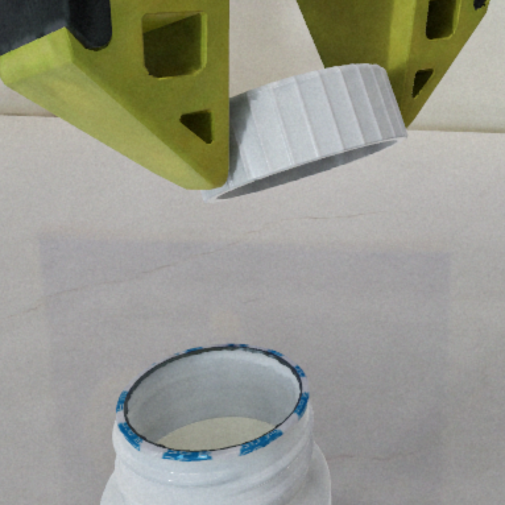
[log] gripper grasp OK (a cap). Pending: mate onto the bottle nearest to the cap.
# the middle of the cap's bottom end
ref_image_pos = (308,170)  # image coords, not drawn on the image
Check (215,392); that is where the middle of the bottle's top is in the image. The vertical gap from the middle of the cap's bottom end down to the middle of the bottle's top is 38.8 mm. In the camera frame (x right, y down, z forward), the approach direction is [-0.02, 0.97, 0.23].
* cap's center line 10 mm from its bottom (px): (293,123)
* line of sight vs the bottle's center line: 56 degrees
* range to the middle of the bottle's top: 14.7 cm
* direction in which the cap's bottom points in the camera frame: [0.31, 0.94, -0.11]
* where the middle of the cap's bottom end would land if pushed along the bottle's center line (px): (309,346)
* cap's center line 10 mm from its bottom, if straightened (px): (308,121)

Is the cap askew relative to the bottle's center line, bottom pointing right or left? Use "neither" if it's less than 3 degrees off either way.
right

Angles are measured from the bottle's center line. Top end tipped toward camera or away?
away

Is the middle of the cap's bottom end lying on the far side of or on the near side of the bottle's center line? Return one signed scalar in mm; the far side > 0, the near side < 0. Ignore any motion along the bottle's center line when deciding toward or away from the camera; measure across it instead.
14

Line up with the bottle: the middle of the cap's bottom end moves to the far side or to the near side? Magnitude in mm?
14 mm to the near side
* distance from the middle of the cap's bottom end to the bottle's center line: 23 mm
